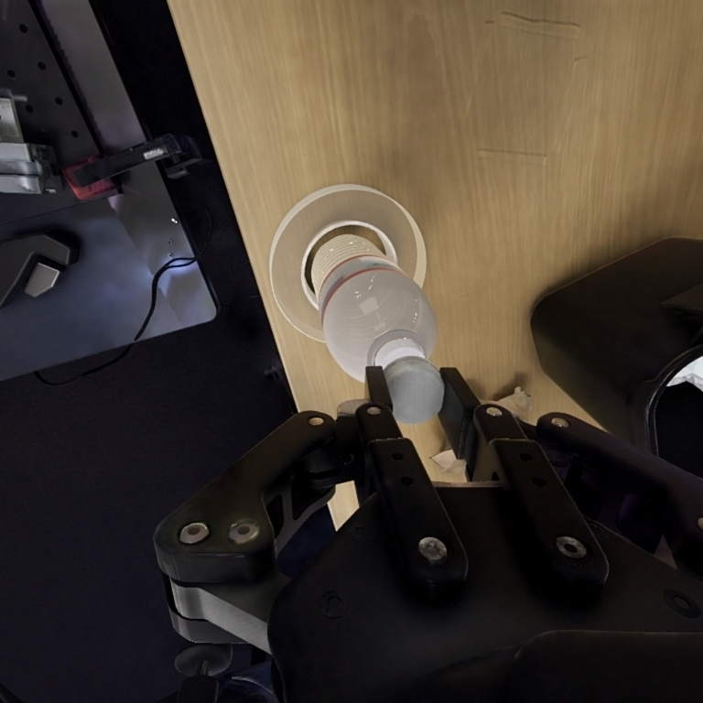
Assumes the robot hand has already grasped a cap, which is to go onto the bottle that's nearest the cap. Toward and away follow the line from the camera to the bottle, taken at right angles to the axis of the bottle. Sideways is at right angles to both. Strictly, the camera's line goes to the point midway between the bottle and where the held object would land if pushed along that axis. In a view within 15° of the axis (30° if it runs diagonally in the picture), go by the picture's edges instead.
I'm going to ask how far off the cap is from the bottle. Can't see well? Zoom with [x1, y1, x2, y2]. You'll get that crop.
[350, 320, 470, 440]
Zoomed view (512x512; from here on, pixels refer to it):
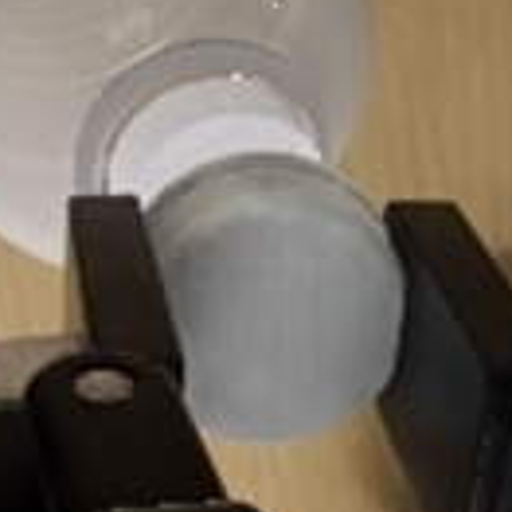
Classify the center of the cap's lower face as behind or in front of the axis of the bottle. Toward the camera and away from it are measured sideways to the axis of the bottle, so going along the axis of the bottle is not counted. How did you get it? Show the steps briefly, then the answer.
Leading end at (255, 276), bottle at (228, 209)
Gap along the axis ≈ 7.5 mm
Pushed straight on, it lands at (236, 241)
Its miss has a component of 31.4 px away from the viewer
Scale that way ≈ 7.98 px/mm
Offset = 31.4 / 7.98 = 3.9 mm
=> behind
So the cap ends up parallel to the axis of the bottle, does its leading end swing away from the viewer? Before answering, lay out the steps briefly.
Leading end at (255, 276)
10 mm back along its center line: (271, 322)
If it were straight, that would be at (284, 327)
The difference has a component of 10.0 px toward the viewer
At about 8.42 px/mm, that's 10.0 / 8.42 = 1.2 mm
Its back end leans asin(1.2 / 10) = 7° that way, so its leading end points away from the viewer
=> no
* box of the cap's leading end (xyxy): [119, 150, 392, 395]
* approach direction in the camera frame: [-0.14, -0.42, 0.89]
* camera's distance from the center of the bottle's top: 17.8 cm
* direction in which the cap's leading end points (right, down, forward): [-0.02, -0.37, 0.93]
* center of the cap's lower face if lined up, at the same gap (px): (248, 243)
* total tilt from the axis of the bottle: 8°
